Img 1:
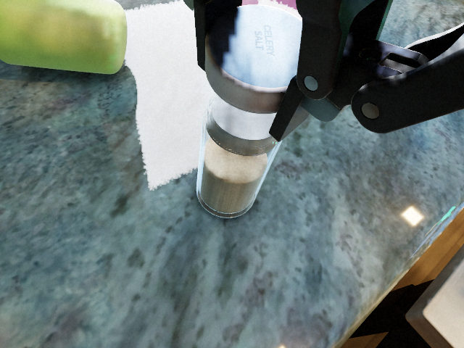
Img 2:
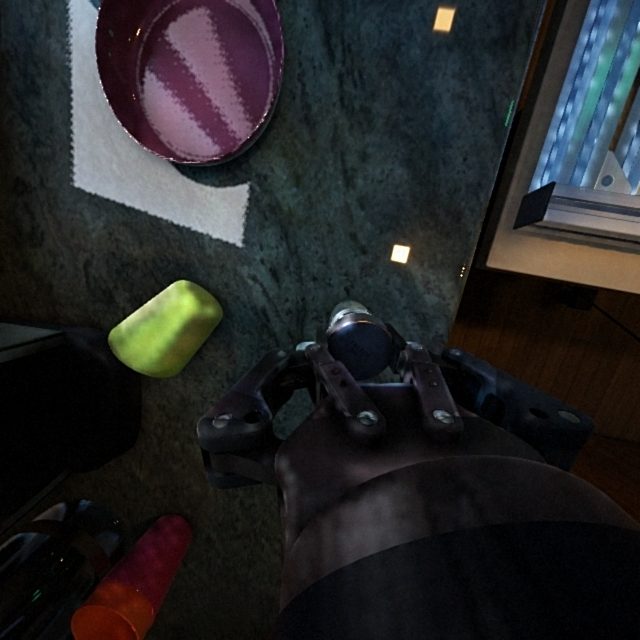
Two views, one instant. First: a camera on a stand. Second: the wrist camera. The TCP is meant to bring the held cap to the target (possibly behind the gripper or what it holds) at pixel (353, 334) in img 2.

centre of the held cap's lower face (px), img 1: (258, 70)
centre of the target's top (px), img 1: (247, 110)
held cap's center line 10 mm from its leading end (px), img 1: (262, 52)
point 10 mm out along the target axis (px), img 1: (251, 94)
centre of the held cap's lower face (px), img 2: (356, 342)
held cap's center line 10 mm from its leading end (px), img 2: (358, 349)
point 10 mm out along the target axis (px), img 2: (354, 337)
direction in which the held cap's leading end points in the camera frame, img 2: [-0.01, -0.35, 0.94]
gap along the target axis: 0.0235 m
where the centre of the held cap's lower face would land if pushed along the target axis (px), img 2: (353, 334)
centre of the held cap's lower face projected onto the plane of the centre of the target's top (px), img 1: (247, 110)

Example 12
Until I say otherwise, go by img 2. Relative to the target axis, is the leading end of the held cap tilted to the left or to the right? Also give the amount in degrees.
5° left

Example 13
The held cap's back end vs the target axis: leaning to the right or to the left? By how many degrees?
5° right

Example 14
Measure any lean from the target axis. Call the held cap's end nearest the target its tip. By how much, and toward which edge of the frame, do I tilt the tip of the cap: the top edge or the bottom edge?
11° toward the bottom edge

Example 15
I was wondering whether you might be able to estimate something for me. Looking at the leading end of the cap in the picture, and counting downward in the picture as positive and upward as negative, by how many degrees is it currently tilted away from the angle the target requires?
-11°

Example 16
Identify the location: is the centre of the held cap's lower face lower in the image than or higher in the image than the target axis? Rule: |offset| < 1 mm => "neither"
neither

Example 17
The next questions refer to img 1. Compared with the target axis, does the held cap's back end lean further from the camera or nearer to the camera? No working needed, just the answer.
nearer

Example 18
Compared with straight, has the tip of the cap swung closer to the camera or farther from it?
farther
